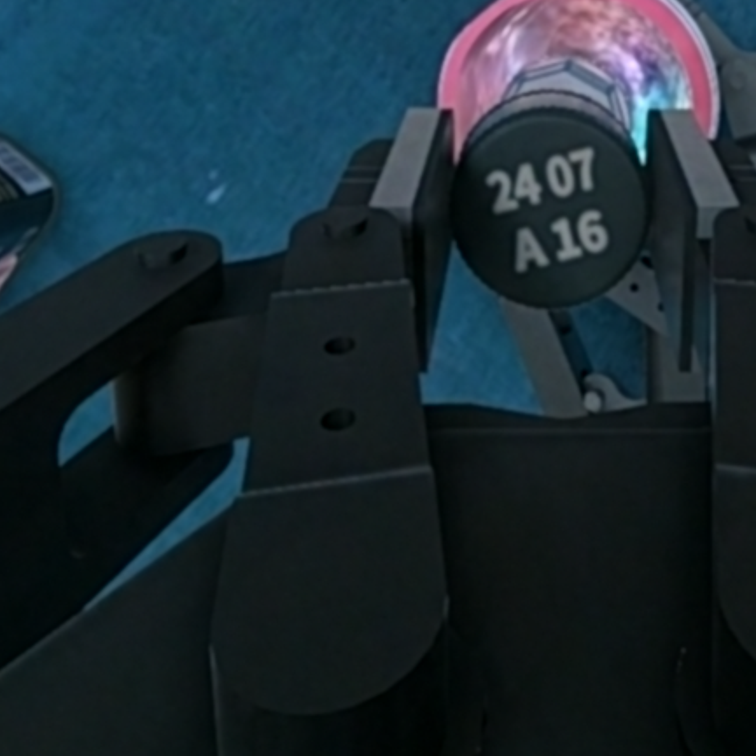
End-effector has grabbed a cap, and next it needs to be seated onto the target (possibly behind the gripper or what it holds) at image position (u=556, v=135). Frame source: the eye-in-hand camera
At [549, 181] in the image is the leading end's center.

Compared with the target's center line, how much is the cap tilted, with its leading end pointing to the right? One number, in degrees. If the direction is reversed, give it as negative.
-6
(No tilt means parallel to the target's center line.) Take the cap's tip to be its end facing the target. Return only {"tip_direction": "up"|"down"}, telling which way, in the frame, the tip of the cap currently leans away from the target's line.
{"tip_direction": "up"}
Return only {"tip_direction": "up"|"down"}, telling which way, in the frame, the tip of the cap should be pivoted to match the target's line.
{"tip_direction": "down"}
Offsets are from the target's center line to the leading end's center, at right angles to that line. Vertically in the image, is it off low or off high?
Low
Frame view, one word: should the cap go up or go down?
up
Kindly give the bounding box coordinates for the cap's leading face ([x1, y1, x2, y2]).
[454, 86, 643, 275]
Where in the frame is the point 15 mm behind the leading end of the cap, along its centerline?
[550, 204]
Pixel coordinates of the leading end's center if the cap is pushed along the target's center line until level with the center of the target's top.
[556, 165]
